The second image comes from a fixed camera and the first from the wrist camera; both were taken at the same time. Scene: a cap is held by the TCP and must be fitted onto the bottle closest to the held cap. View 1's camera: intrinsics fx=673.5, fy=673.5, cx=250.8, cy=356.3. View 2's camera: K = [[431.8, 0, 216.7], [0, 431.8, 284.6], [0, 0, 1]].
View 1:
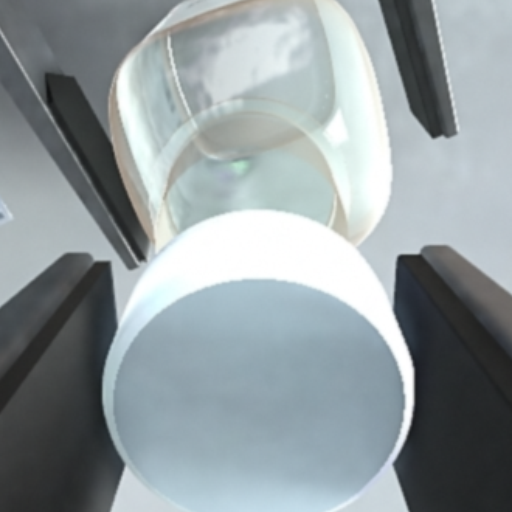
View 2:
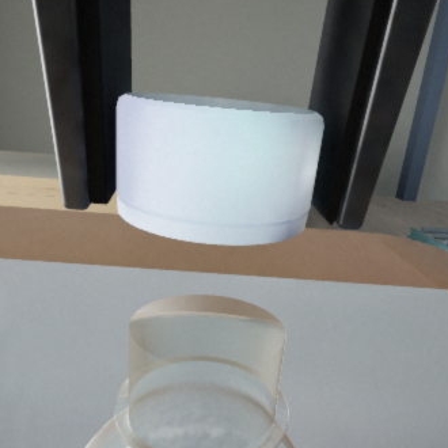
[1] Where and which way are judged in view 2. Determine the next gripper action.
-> Swing the cap's tail end 4 deg away from the viewer, pivoting on its leading end. Shift the cap 0.8 mm to the right and 4.7 mm toward the viewer. Then push it straight on.
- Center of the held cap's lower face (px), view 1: (258, 336)
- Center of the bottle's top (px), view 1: (252, 243)
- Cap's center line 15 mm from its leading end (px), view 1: (258, 390)
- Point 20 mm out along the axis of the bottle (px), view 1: (253, 297)
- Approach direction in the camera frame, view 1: [-0.01, -0.53, 0.85]
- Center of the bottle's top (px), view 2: (207, 325)
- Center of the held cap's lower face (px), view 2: (212, 212)
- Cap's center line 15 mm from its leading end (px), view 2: (219, 134)
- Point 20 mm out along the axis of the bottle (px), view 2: (214, 233)
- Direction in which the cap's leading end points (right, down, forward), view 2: [-0.09, 0.90, 0.43]
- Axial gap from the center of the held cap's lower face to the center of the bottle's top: 23.1 mm
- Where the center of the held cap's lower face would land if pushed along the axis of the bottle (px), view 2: (205, 315)
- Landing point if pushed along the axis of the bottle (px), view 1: (255, 269)
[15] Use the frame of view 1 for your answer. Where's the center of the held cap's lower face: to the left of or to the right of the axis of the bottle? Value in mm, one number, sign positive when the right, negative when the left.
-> 0.5
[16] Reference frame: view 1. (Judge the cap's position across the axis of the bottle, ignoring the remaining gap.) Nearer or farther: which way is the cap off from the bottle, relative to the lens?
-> Farther
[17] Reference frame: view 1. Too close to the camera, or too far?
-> Too far.
